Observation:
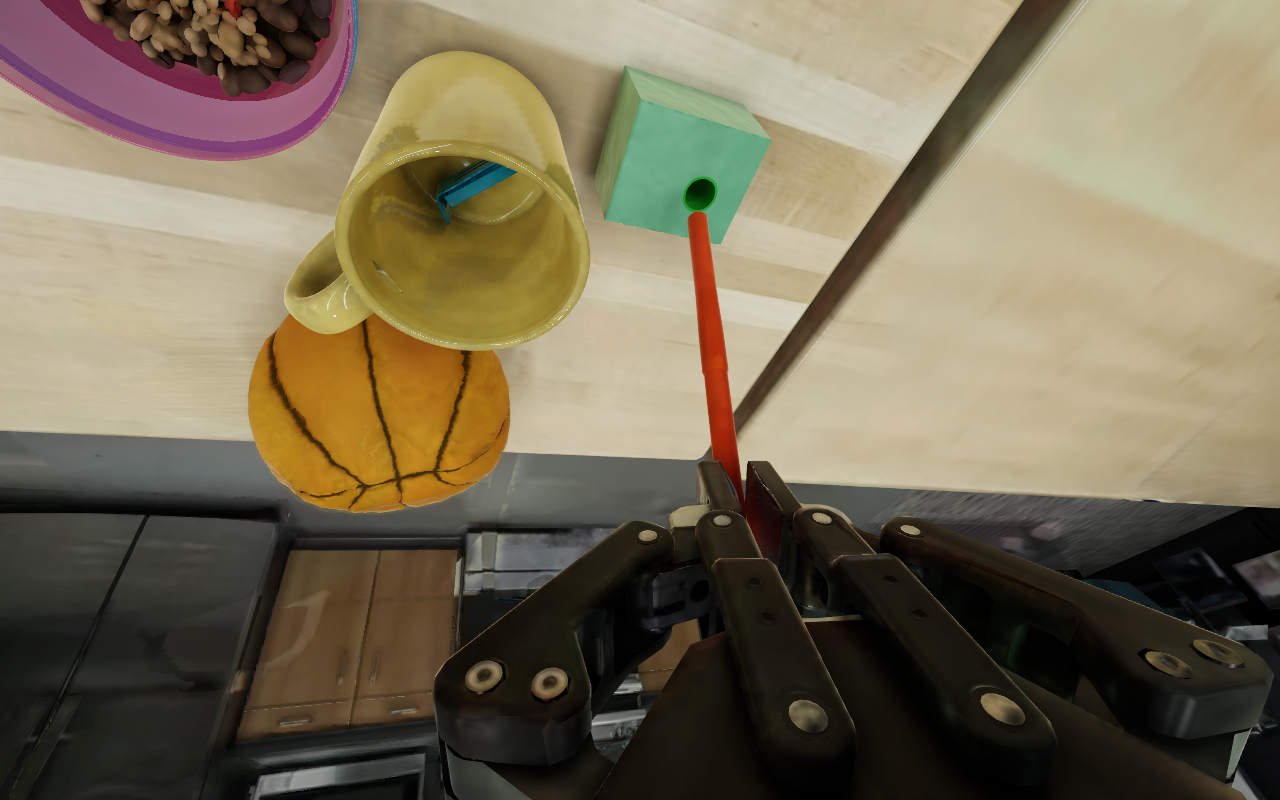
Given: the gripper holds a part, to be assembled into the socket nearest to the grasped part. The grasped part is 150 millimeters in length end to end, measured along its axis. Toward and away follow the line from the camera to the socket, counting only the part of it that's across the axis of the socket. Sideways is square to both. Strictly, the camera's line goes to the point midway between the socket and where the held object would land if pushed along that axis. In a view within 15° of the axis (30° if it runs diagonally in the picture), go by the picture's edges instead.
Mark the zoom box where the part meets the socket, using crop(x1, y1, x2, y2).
crop(640, 140, 760, 260)
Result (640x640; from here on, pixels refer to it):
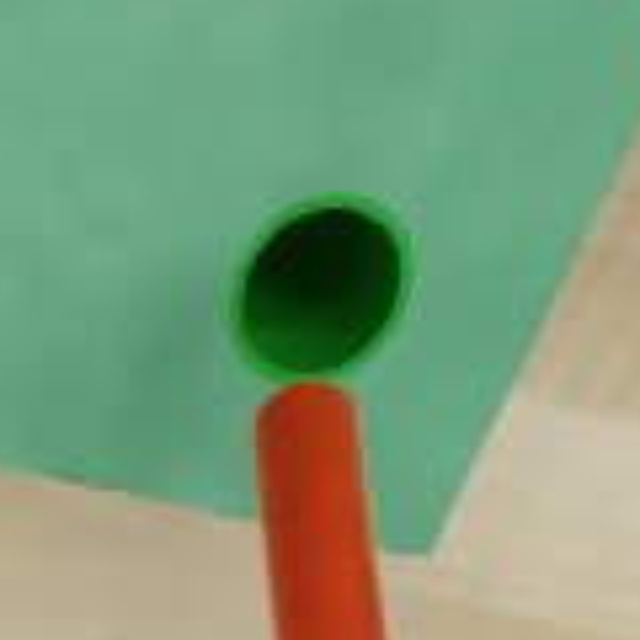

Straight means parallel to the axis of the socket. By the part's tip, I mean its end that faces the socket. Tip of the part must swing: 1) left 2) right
1

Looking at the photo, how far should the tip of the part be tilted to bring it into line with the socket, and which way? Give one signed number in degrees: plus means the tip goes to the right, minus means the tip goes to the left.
-13°

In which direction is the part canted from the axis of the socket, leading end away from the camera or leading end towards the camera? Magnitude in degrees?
Towards, 5°

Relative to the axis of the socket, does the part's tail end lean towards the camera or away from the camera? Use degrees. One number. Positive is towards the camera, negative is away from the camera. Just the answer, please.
-5

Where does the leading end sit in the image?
(304, 428)

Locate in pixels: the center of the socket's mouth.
(320, 292)

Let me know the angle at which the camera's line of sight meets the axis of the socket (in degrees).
32°

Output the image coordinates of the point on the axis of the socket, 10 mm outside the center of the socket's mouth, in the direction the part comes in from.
(349, 349)

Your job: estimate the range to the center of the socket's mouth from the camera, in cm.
26.7 cm

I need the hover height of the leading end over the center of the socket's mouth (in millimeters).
20.2 mm

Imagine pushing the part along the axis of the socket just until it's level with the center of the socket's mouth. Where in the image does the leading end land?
(248, 309)

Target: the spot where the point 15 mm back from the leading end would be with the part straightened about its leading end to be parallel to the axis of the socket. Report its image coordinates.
(350, 524)
